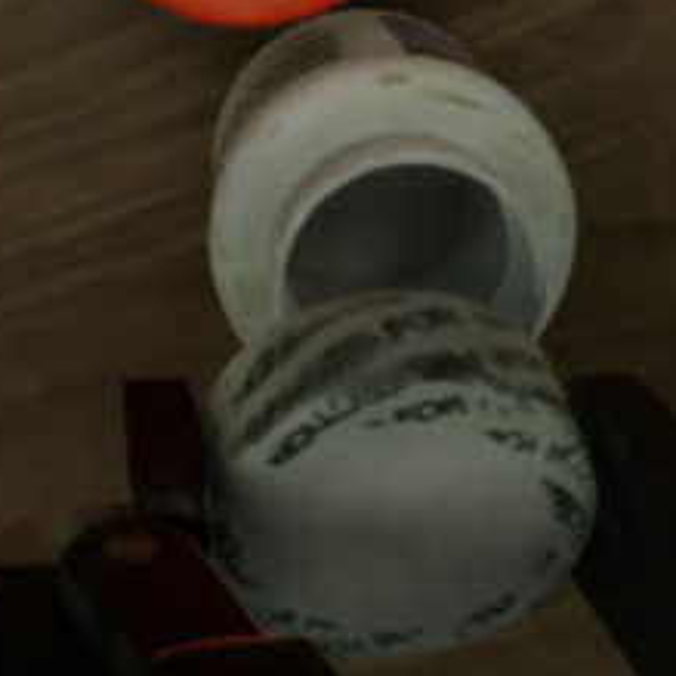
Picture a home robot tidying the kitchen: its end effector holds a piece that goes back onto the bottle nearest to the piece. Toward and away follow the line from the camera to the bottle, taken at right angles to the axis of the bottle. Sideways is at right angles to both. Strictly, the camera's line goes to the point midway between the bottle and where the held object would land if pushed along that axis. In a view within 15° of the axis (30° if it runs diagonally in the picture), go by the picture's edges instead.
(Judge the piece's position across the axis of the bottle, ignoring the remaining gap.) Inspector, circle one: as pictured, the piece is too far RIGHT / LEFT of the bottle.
Left

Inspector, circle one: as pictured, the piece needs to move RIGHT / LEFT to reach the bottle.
Right

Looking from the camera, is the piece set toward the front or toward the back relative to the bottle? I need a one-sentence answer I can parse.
It is set toward the back.

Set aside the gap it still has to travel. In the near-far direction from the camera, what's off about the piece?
It's too far from the camera.

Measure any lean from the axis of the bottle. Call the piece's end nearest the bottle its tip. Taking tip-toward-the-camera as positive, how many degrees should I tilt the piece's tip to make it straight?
-20 degrees

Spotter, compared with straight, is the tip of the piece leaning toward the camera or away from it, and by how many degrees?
Toward the camera, 20°
